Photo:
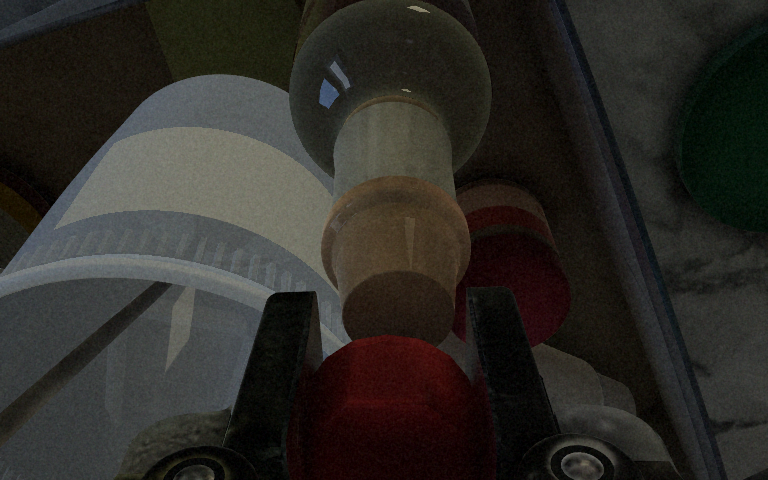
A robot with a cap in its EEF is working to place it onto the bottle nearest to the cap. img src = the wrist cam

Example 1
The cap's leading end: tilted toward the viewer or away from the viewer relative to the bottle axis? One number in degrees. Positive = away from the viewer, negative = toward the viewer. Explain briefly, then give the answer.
Leading end at [390, 408]
10 mm back along its center line: [390, 454]
If it were straight, that would be at [391, 462]
The difference has a component of 7.5 px toward the viewer
At about 5.44 px/mm, that's 7.5 / 5.44 = 1.4 mm
Its back end leans asin(1.4 / 10) = 8° that way, so its leading end points away from the viewer
So: +8
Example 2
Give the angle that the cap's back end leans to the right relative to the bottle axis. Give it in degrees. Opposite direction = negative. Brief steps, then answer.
Leading end at [390, 408]
10 mm back along its center line: [390, 454]
If it were straight, that would be at [391, 462]
The difference has a component of 0.8 px to the left
At about 7.74 px/mm, that's 0.8 / 7.74 = 0.1 mm
Its back end leans asin(0.1 / 10) = 1° that way, so its leading end points to the right
So: -1
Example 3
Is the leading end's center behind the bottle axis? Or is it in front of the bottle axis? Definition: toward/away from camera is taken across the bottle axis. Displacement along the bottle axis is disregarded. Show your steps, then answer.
Leading end at [390, 408], bottle at [398, 316]
Gap along the axis ≈ 17.3 mm
Pushed straight on, it lands at [388, 330]
Its miss has a component of 13.0 px away from the viewer
Scale that way ≈ 5.04 px/mm
Offset = 13.0 / 5.04 = 2.6 mm
So: behind
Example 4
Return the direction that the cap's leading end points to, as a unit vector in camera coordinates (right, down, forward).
[0.00, -0.41, 0.91]
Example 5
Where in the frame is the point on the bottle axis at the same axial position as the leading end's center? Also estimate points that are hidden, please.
[401, 393]
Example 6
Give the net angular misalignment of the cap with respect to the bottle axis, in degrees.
8
